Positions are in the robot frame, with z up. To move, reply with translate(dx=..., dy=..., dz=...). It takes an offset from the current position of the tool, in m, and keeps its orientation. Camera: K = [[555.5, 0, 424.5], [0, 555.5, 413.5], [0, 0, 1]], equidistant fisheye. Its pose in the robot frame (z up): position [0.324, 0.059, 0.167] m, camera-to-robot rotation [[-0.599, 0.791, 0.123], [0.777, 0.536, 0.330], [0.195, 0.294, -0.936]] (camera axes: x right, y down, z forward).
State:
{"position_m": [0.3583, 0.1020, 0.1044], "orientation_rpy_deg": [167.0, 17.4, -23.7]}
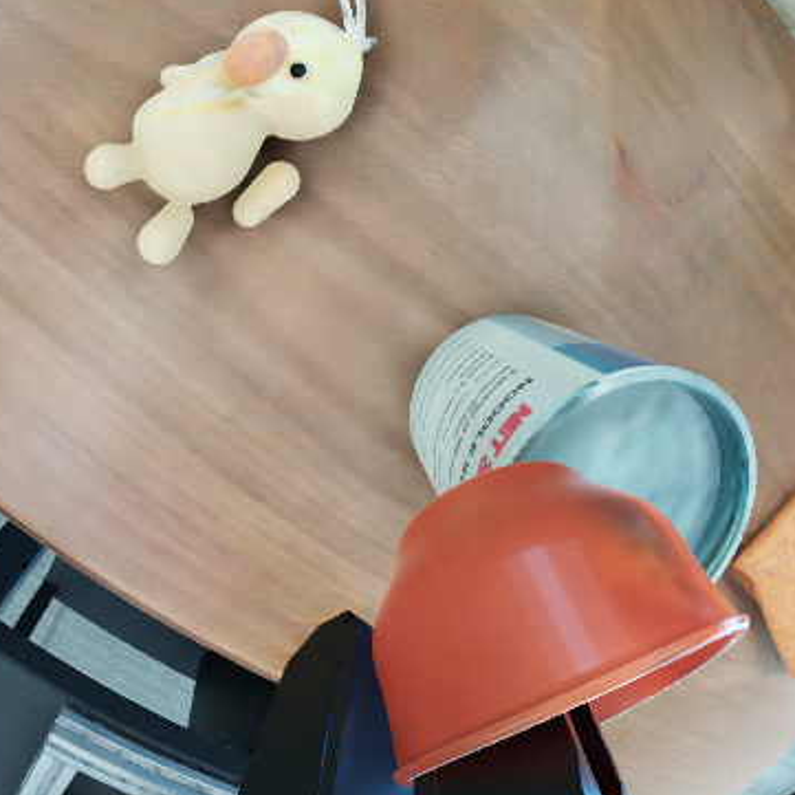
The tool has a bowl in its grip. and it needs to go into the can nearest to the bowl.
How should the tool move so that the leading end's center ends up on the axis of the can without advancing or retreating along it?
translate(dx=-0.0104, dy=0.0361, dz=0.0000)

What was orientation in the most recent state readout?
[167.0, 17.4, -23.7]
